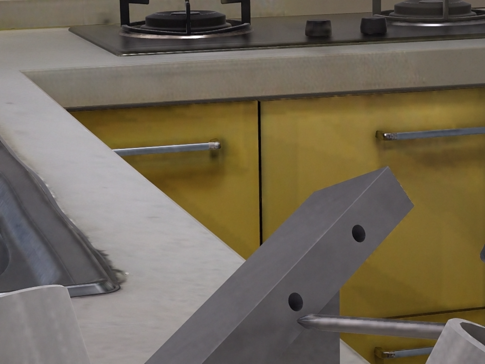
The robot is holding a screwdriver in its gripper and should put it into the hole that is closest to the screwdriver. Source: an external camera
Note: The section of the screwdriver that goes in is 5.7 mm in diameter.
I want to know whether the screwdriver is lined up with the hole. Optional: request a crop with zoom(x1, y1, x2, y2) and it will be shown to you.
zoom(250, 254, 360, 364)
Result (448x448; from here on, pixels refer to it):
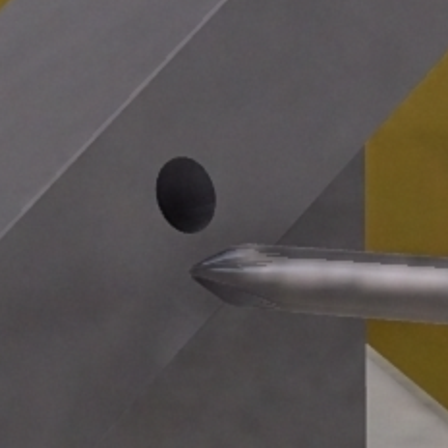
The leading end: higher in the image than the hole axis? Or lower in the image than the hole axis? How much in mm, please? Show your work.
Leading end at [193, 271], hole at [185, 195]
Gap along the axis ≈ 2.7 mm
Pushed straight in, it lands at [173, 276]
Its miss has a component of 76.0 px toward the bottom of the picture
Scale that way ≈ 11.21 px/mm
Offset = 76.0 / 11.21 = 6.8 mm
=> Lower, 6.8 mm
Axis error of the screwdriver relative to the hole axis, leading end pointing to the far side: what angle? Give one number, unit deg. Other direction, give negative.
-4
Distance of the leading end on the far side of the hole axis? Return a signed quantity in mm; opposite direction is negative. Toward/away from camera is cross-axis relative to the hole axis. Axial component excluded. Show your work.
Leading end at [193, 271], hole at [185, 195]
Gap along the axis ≈ 2.7 mm
Pushed straight in, it lands at [173, 276]
Its miss has a component of 31.8 px to the near side
Scale that way ≈ 8.46 px/mm
Offset = 31.8 / 8.46 = 3.8 mm
=> -3.8
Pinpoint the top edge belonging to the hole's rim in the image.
[176, 157]
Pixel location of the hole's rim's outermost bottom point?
[195, 233]
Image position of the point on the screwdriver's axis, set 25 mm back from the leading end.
[403, 286]
